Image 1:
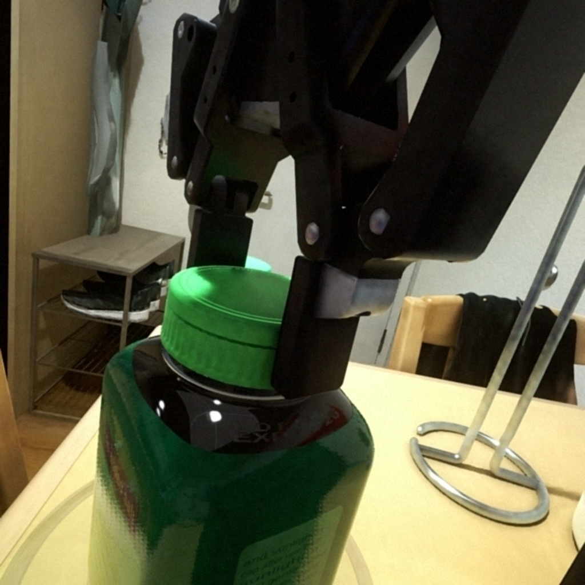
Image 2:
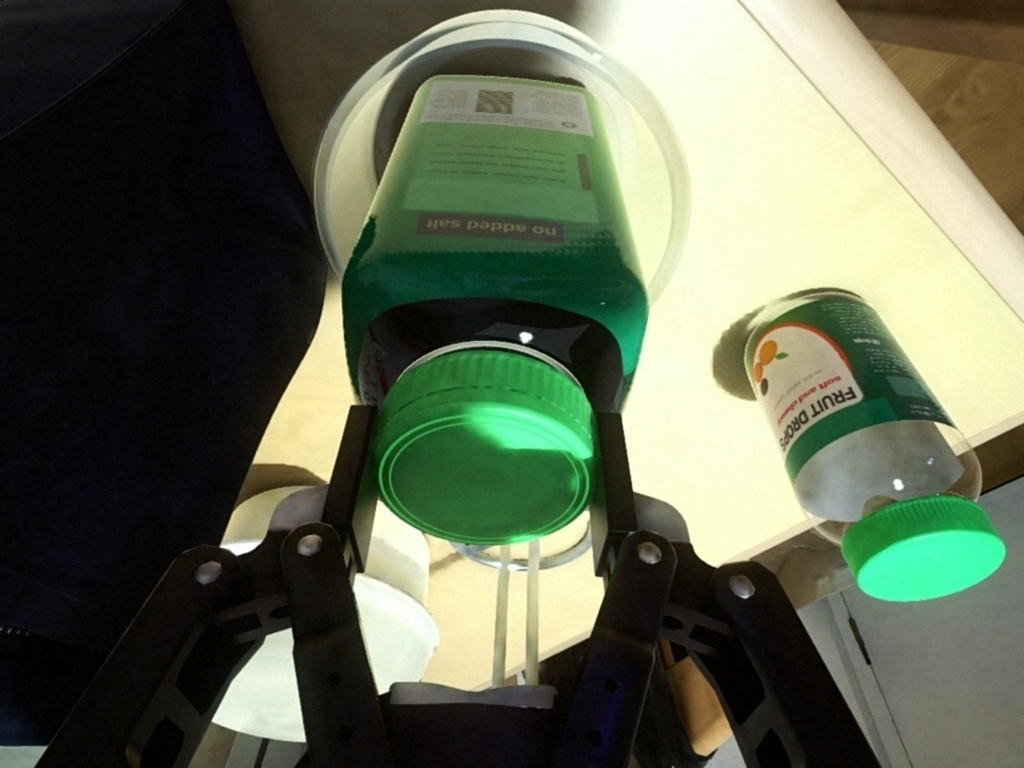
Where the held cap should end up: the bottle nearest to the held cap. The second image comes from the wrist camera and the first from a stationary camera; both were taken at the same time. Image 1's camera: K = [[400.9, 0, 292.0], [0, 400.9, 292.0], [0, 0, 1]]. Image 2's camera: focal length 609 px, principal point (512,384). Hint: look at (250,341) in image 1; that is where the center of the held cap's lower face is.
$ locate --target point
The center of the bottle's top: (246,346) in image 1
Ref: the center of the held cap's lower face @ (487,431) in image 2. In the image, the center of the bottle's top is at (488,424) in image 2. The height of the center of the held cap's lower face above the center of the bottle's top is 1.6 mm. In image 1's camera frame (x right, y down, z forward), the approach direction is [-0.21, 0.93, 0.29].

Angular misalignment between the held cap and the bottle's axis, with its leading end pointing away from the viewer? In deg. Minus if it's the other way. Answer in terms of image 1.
0
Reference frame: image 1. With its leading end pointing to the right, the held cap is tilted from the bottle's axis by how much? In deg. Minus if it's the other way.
0
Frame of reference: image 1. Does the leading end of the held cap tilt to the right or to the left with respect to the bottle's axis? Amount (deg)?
0°
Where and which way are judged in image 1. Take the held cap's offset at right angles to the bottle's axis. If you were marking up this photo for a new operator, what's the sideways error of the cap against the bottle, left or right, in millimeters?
Right, 0.9 mm
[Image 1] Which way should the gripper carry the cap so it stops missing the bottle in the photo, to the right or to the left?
It should carry it to the left.
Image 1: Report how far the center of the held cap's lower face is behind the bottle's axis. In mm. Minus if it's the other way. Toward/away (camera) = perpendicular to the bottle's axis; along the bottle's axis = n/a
+0.5
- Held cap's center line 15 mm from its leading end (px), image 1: (258,301)
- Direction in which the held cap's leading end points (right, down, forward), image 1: [-0.21, 0.93, 0.29]
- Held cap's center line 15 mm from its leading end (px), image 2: (484,475)
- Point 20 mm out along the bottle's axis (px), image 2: (484,483)
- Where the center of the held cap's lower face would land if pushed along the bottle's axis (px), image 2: (488,427)
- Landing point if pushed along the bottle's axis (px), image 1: (249,346)
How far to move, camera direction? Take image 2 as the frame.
1.0 mm toward the camera.
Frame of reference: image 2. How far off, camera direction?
1.0 mm too far from the camera.
